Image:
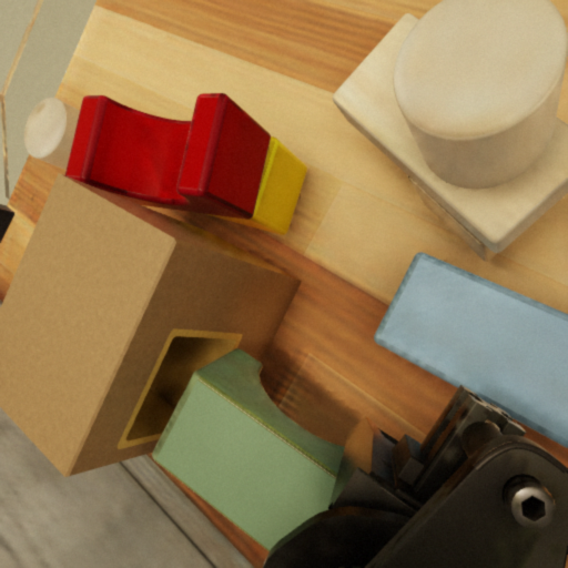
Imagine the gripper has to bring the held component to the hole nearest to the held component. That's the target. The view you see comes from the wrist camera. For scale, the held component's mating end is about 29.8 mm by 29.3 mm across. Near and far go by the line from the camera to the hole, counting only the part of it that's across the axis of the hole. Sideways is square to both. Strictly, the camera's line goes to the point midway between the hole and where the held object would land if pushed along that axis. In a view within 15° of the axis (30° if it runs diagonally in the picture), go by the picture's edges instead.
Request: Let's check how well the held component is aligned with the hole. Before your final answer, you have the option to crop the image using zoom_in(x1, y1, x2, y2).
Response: zoom_in(60, 230, 390, 560)
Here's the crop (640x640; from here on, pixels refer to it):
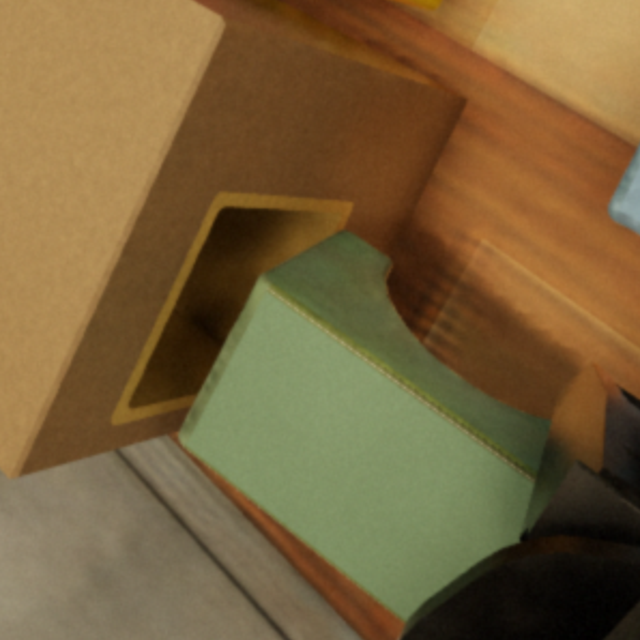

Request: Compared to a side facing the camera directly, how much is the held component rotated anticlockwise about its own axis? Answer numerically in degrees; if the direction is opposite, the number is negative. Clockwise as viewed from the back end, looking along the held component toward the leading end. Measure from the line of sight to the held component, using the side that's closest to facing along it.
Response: 33

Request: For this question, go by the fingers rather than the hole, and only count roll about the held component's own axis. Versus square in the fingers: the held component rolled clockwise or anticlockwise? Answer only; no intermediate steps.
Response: Anticlockwise

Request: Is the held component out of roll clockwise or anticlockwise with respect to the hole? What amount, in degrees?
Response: Anticlockwise, 8°

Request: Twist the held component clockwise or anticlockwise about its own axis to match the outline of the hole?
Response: Clockwise

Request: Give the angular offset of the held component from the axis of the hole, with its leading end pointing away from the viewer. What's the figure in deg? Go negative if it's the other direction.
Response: -14

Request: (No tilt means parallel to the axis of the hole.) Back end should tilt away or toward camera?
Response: toward

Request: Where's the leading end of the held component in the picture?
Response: (263,324)

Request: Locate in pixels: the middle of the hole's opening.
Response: (244,301)

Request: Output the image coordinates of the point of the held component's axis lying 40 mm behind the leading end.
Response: (480,483)

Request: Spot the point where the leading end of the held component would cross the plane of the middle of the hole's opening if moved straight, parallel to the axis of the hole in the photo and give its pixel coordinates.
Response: (241,307)

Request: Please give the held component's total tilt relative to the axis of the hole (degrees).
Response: 14°
